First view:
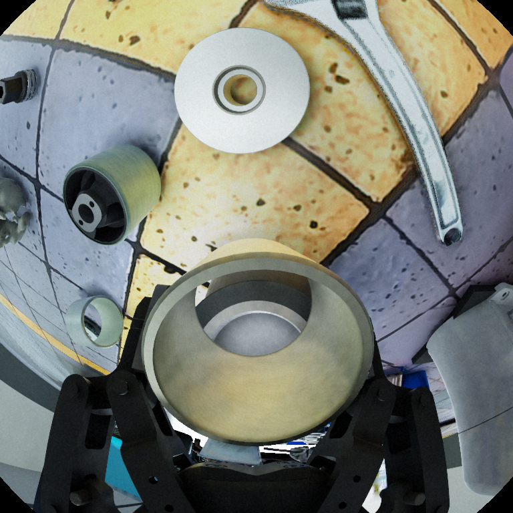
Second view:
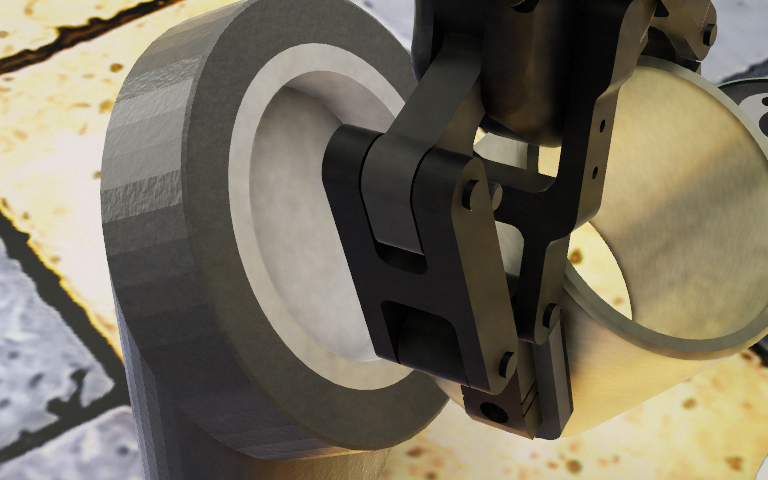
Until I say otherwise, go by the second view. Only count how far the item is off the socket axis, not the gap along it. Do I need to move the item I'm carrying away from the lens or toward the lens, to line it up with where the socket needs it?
I need to move it toward the lens.

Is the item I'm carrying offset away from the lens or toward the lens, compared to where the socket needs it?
It's offset away from the lens.

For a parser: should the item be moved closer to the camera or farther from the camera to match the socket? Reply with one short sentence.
It should be moved closer to the camera.

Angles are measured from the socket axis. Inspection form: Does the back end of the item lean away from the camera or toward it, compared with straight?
The back end leans 23.3° toward the camera.

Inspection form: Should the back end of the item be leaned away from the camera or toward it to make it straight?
The back end should be leaned 23.3° away from the camera.

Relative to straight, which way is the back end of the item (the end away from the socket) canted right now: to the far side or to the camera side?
Camera side

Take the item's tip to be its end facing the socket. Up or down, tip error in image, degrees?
Down 14.8°

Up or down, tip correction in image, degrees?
Up 14.8°

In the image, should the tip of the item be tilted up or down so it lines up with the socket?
up

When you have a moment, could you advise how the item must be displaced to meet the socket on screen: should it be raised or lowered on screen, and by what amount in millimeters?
Raised, 27.7 mm

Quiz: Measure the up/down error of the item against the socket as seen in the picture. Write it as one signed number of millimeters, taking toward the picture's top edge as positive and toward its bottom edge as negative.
-27.7 mm
